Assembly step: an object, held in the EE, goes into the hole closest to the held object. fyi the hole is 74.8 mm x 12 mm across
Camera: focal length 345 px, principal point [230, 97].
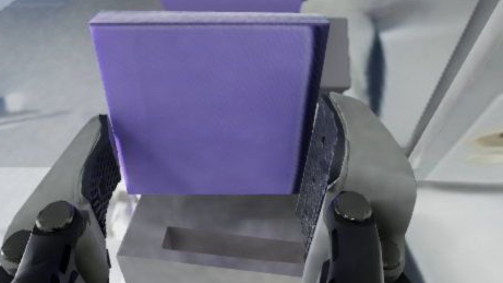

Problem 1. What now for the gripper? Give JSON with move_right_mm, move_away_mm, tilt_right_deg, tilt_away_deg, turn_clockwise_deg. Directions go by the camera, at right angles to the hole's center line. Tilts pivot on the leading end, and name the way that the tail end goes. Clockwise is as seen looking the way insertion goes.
{"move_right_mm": 11.4, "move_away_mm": -7.3, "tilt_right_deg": -1, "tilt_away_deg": 0, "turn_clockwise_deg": 7}
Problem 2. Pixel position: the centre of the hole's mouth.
[240, 245]
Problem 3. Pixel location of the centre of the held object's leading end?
[215, 186]
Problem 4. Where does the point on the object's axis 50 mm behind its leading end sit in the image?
[213, 92]
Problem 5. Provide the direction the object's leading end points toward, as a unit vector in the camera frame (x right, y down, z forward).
[-0.01, 0.81, 0.58]
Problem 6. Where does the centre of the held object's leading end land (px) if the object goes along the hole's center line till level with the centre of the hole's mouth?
[217, 232]
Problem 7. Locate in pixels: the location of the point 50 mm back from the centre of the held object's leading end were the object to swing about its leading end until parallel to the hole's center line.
[211, 92]
